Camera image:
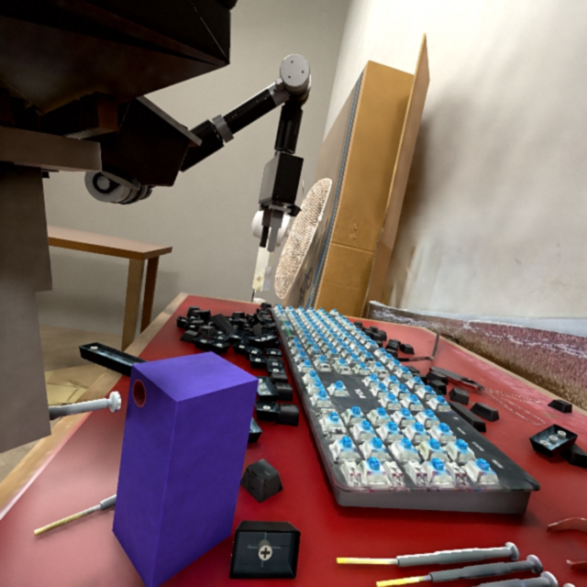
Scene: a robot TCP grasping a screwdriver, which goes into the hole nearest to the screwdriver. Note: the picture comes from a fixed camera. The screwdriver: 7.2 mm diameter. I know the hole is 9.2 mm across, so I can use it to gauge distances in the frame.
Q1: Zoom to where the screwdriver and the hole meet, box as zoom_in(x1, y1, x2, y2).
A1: zoom_in(50, 310, 190, 450)
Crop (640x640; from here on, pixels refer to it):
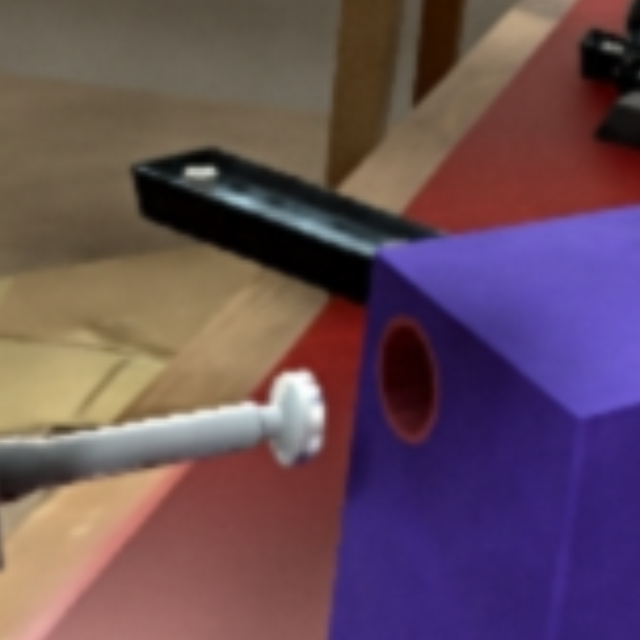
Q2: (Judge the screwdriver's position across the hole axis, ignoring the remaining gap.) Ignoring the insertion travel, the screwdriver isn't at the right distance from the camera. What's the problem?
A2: It's too far from the camera.
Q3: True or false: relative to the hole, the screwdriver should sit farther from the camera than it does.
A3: False
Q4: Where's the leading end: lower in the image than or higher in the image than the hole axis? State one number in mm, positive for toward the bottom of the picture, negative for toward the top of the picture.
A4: 1.1
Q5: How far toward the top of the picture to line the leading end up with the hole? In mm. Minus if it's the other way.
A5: 1.1
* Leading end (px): x=310, y=415
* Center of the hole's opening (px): x=407, y=379
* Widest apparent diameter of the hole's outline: 111 px
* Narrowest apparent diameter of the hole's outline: 51 px
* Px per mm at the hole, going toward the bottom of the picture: 12.2
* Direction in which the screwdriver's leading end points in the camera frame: [0.66, 0.05, 0.75]
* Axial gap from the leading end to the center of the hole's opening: 6.5 mm
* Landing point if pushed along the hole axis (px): x=391, y=396
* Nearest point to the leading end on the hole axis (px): x=326, y=397
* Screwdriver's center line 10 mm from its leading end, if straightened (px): x=174, y=447
